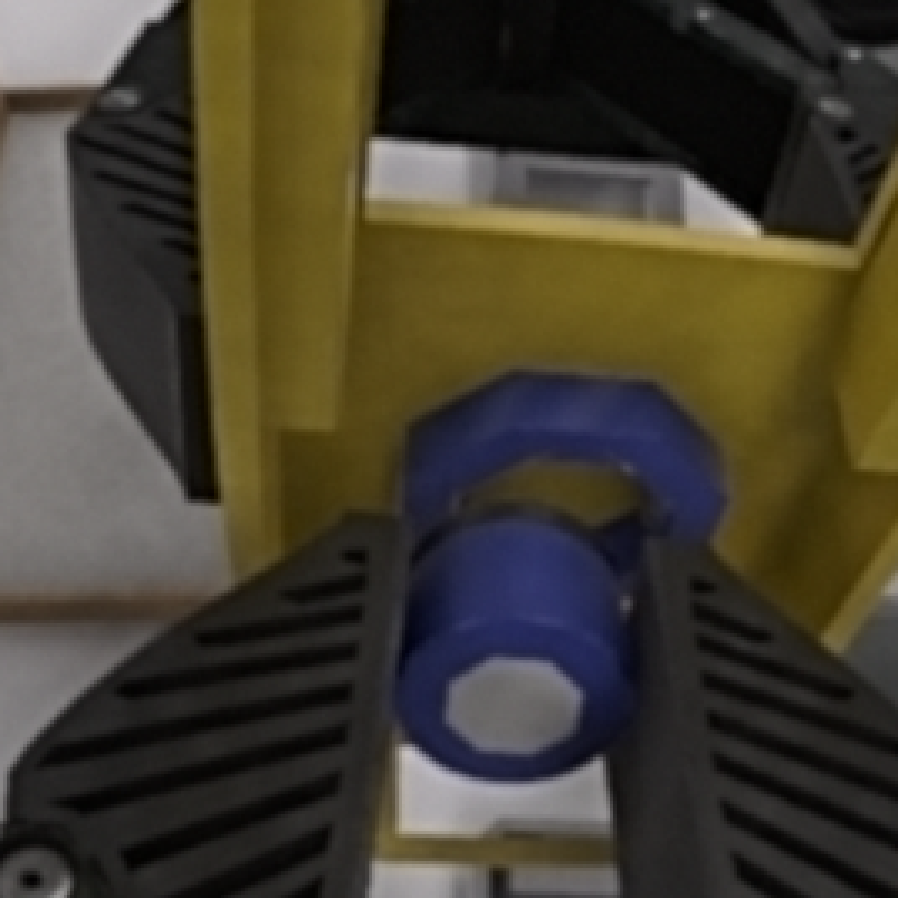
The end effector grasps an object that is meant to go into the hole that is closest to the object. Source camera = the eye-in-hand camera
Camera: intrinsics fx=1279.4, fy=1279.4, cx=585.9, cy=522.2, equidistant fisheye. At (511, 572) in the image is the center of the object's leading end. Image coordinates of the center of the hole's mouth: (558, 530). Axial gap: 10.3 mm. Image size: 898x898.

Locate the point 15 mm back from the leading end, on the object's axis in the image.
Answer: (512, 673)

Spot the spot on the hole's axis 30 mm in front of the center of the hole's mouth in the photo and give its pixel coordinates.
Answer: (571, 777)

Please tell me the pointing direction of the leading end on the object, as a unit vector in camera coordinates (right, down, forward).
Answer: [-0.05, -0.60, 0.80]

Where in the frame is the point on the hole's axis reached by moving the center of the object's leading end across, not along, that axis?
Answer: (562, 609)

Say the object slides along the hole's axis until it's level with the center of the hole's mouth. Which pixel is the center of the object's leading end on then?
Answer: (509, 491)

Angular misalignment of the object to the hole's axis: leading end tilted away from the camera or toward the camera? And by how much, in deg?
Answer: away, 19°

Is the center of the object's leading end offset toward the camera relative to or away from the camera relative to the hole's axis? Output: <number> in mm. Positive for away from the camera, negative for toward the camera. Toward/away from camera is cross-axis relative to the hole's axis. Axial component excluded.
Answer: -8

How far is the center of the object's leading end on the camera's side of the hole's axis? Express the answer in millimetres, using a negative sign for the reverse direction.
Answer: 8
